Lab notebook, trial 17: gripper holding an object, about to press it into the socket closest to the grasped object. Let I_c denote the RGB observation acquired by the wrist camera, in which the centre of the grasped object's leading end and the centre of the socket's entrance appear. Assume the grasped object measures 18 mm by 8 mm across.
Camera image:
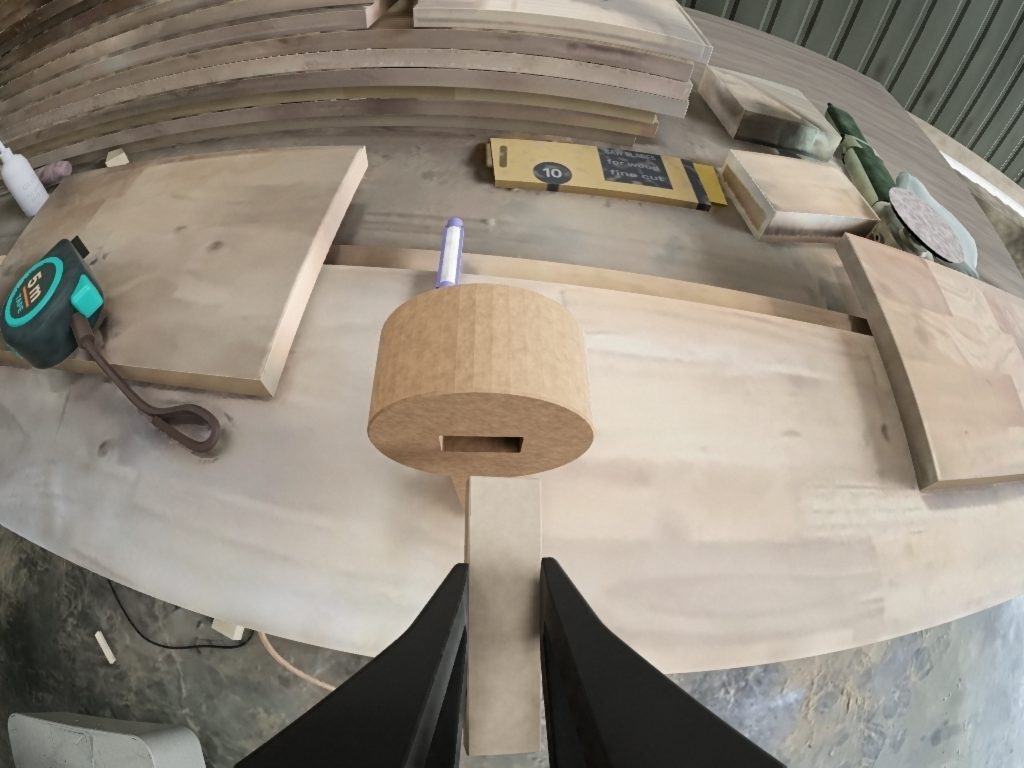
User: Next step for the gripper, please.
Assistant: Tilt the object's rear end 7.3° to the near side, pivoting on its leading end. Turn it 7.9° counterclockwise, as seen from its rear end. Shift the object 5.5 mm left and 1.9 mm to the near side. Then slide it straight in.
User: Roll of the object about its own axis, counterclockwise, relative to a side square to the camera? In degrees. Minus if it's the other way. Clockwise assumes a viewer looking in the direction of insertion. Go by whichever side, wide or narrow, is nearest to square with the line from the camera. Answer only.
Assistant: -10.6
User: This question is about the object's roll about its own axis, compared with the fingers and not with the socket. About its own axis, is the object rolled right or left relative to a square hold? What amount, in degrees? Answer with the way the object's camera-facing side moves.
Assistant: right, 11.0°
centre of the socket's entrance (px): (481, 444)
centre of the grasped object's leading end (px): (502, 479)
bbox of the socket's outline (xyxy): [438, 435, 524, 452]
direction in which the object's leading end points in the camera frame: [0.00, -0.93, 0.37]
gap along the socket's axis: 8.8 mm
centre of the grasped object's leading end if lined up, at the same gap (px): (480, 477)
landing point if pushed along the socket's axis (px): (502, 447)
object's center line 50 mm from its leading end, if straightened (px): (505, 681)
